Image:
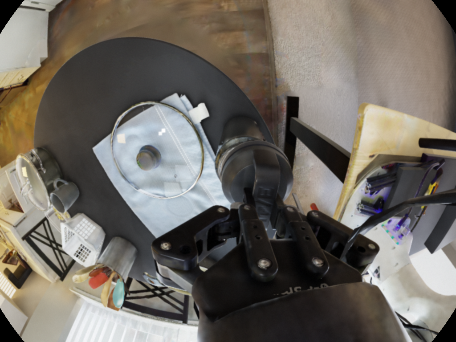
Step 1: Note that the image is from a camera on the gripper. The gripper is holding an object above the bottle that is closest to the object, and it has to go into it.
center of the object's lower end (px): [254, 165]
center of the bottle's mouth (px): [246, 171]
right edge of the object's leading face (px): [281, 161]
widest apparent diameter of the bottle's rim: 53 px
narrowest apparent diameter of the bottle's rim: 48 px
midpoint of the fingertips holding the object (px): [259, 197]
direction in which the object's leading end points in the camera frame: [0.05, -0.45, 0.89]
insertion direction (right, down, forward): [0.04, -0.44, 0.90]
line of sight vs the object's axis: 26°
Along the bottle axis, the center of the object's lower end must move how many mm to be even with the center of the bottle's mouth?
Unclear at this size: roughly 0 to 14 mm. A closer look would help.
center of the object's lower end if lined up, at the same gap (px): [246, 174]
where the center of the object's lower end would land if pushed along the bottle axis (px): [253, 163]
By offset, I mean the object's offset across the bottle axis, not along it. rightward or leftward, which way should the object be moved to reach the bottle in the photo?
leftward
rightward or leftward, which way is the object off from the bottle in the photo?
rightward
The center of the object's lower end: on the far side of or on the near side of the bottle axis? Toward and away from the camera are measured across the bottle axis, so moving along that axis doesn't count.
near side
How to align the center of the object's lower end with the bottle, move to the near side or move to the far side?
far side
